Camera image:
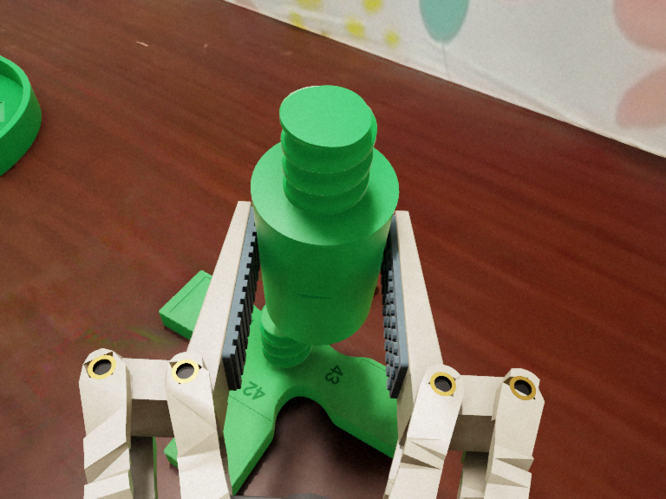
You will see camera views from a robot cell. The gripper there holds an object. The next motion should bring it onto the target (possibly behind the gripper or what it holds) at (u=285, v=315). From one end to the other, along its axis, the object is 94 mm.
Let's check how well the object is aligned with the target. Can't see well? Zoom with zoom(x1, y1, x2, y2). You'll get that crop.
zoom(180, 130, 540, 490)
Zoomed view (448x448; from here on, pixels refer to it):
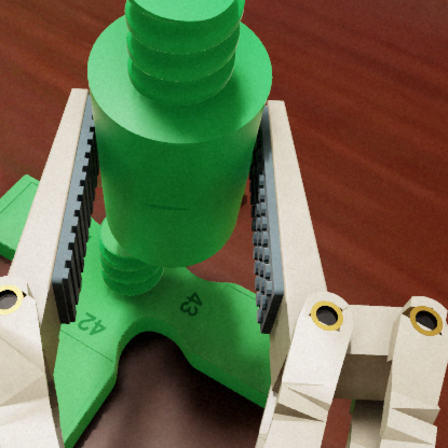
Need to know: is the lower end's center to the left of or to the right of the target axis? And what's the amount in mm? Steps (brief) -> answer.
Lower end at (172, 205), target at (130, 230)
Gap along the axis ≈ 21.1 mm
Pushed straight on, it lands at (170, 243)
Its miss has a component of 39.8 px to the right
Scale that way ≈ 2.9 px/mm
Offset = 39.8 / 2.9 = 13.7 mm
Final answer: right, 13.7 mm
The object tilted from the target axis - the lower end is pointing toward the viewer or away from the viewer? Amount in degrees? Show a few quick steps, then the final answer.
Lower end at (172, 205)
50 mm back along its center line: (177, 111)
If it were straight, that would be at (176, 88)
The difference has a component of 21.9 px toward the viewer
At about 2.66 px/mm, that's 21.9 / 2.66 = 8.2 mm
Its top leans asin(8.2 / 50) = 9° that way, so its lower end points away from the viewer
Final answer: away, 9°
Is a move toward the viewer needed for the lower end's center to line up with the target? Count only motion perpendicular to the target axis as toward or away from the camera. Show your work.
Lower end at (172, 205), target at (130, 230)
Gap along the axis ≈ 21.1 mm
Pushed straight on, it lands at (170, 243)
Its miss has a component of 13.4 px toward the viewer
Scale that way ≈ 2.39 px/mm
Offset = 13.4 / 2.39 = 5.6 mm
Final answer: no
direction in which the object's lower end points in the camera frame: [-0.05, 0.55, 0.83]
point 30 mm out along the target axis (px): (128, 174)
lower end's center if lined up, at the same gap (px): (129, 192)
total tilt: 9°
